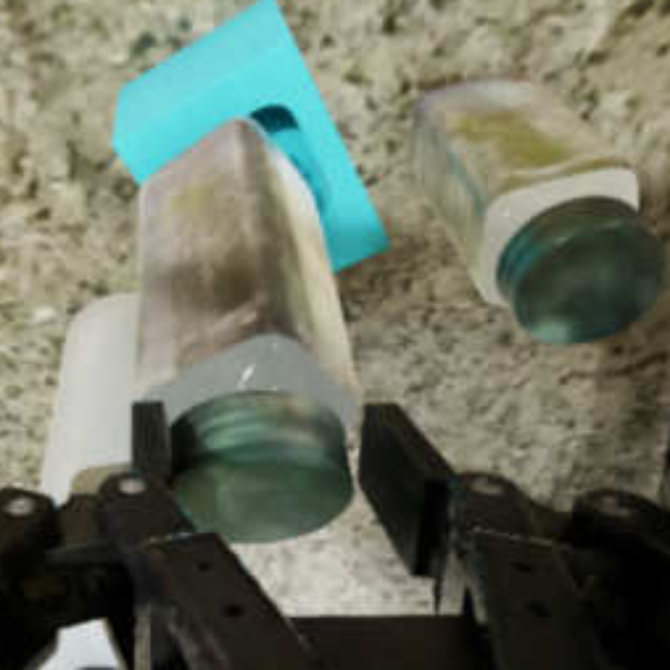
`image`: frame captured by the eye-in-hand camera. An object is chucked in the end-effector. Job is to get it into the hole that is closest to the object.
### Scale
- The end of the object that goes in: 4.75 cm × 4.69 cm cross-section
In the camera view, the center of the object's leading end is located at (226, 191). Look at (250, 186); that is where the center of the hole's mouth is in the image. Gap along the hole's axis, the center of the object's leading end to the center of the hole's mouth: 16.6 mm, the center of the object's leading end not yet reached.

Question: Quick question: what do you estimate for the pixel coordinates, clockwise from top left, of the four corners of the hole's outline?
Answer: (158, 166), (283, 93), (340, 205), (223, 264)
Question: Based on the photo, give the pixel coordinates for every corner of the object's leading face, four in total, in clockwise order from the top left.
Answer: (130, 184), (245, 103), (319, 197), (211, 262)
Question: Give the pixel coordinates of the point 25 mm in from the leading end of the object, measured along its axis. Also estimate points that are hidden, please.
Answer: (233, 239)
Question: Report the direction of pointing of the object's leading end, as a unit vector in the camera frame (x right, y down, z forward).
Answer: [-0.01, -0.74, 0.67]
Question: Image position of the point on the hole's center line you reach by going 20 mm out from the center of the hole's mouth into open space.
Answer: (256, 213)
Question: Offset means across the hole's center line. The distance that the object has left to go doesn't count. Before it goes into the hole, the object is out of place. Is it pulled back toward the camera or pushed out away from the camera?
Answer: Pulled back
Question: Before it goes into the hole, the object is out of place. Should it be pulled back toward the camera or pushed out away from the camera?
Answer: Pushed out
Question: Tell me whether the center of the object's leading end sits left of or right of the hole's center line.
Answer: Left
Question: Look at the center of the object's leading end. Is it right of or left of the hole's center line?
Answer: Left
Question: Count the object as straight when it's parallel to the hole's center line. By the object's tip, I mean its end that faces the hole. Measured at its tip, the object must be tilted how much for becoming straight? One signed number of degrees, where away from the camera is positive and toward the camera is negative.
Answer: +8.9°
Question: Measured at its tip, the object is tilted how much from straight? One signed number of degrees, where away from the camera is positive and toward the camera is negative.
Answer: -8.9°
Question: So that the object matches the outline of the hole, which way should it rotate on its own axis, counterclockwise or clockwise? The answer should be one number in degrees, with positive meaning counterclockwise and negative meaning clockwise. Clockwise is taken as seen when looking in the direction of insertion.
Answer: -7.5
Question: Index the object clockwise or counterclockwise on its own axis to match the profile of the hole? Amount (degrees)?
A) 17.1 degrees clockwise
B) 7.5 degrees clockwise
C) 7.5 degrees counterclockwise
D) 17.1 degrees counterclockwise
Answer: B
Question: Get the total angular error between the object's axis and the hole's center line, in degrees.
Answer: 9.0
